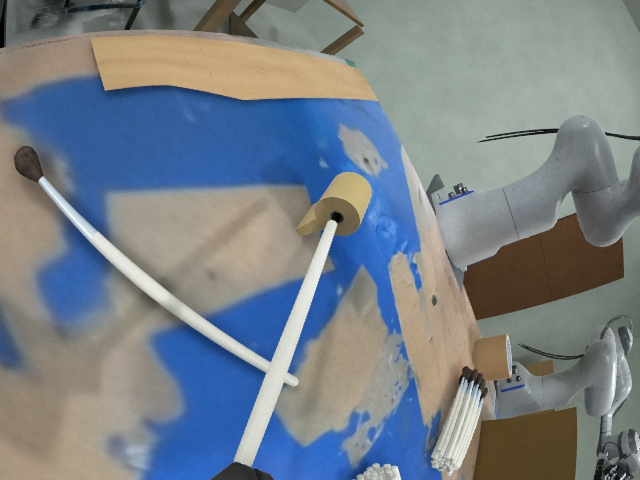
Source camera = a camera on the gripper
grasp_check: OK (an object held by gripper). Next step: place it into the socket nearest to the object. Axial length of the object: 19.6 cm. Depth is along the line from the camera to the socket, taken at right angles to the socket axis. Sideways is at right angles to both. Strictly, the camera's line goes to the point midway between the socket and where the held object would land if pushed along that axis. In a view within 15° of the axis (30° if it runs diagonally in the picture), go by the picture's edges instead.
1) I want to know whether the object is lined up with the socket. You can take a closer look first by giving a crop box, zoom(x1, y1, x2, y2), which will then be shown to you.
zoom(270, 160, 370, 260)
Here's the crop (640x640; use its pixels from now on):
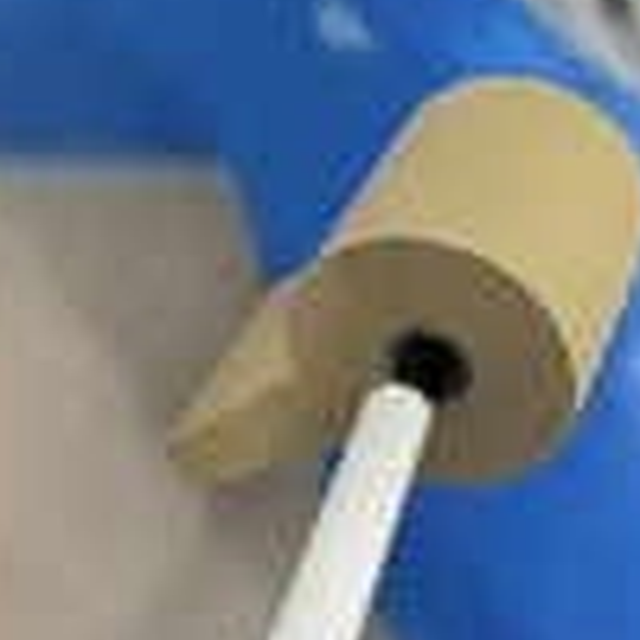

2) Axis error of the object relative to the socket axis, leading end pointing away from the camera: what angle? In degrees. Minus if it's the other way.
7

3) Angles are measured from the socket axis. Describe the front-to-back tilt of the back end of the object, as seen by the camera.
Leaning toward the camera

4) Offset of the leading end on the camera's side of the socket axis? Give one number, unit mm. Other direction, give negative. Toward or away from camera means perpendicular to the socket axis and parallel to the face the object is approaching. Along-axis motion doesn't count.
1.9

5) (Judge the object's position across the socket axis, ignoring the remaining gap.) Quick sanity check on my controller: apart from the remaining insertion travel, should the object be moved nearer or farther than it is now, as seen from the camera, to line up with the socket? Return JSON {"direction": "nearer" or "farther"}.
{"direction": "farther"}

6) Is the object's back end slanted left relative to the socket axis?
no

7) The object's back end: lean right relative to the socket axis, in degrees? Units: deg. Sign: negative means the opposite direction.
5
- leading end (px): (399, 406)
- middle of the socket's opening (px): (428, 367)
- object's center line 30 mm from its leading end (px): (328, 599)
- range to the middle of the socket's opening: 18.3 cm
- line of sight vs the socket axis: 40 degrees
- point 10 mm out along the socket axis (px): (397, 425)
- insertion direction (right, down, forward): [0.35, -0.63, 0.70]
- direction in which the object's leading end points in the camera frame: [0.23, -0.59, 0.78]
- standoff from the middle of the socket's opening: 9.6 mm
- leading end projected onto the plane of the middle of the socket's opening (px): (429, 351)
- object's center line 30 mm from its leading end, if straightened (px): (288, 612)
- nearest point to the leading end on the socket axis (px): (399, 422)
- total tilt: 8 degrees
